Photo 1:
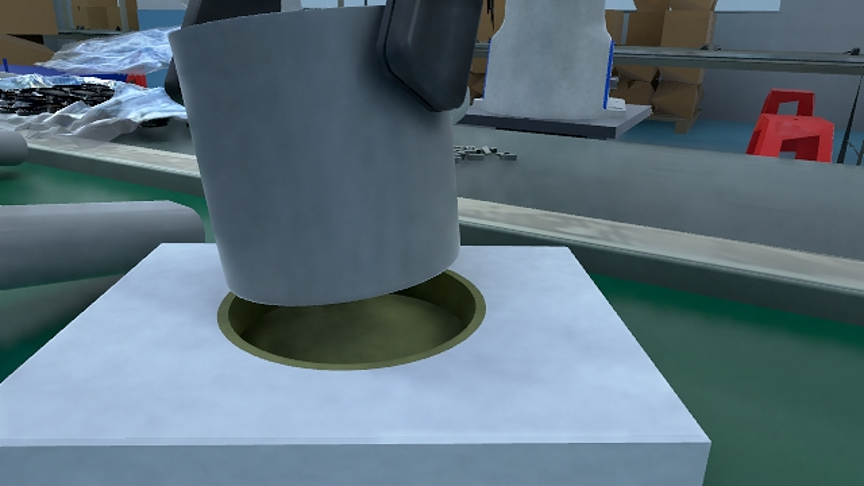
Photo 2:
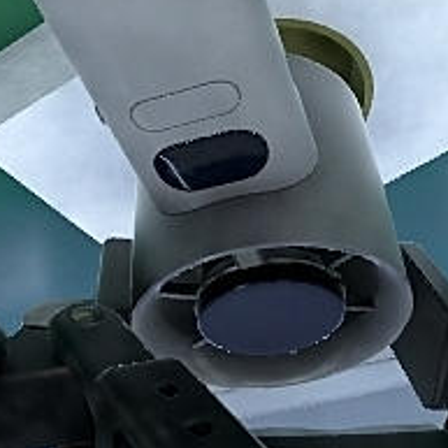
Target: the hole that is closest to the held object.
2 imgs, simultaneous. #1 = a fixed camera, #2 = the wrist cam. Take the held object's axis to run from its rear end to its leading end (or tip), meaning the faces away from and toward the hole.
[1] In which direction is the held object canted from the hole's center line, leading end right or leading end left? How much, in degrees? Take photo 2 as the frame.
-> right, 8°
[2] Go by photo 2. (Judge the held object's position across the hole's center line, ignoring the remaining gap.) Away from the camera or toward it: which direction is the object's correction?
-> Away from the camera.
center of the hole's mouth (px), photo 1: [355, 300]
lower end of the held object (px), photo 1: [346, 263]
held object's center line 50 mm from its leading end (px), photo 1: [313, 43]
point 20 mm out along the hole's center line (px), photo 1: [353, 220]
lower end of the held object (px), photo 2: [251, 135]
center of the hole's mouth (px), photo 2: [258, 116]
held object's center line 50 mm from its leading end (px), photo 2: [271, 311]
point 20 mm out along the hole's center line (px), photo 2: [277, 174]
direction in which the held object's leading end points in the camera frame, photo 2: [0.00, -0.73, 0.68]
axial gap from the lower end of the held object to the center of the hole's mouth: 8.1 mm
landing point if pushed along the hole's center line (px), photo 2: [243, 113]
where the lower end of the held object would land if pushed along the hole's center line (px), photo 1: [346, 294]
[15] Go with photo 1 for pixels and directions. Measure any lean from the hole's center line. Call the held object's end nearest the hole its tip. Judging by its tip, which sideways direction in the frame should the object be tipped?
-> Left
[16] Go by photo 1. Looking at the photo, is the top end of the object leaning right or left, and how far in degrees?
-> Left, 7°
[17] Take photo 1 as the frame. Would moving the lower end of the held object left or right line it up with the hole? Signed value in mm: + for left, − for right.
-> -1.9
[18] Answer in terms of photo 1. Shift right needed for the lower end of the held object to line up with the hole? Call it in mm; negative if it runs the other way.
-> +1.9
